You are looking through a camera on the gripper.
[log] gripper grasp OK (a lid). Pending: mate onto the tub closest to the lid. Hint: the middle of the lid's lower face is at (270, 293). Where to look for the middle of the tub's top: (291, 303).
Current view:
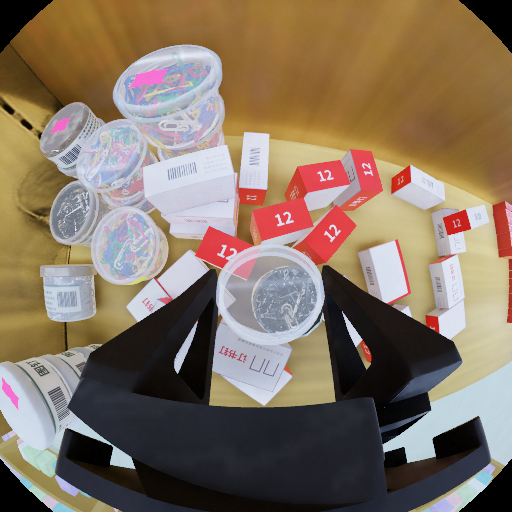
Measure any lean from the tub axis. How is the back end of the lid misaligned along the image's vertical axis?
Tilted up
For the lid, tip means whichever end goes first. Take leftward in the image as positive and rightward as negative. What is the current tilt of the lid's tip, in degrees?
-6°
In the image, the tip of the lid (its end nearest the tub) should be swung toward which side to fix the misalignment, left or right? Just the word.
left
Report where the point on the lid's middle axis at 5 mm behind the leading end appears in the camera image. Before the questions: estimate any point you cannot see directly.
(270, 289)
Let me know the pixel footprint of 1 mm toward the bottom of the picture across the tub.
1.5
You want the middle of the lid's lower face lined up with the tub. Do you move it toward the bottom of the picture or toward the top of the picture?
down
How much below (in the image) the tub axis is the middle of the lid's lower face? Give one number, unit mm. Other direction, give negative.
-8
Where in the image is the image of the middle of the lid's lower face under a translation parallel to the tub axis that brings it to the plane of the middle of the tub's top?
(265, 291)
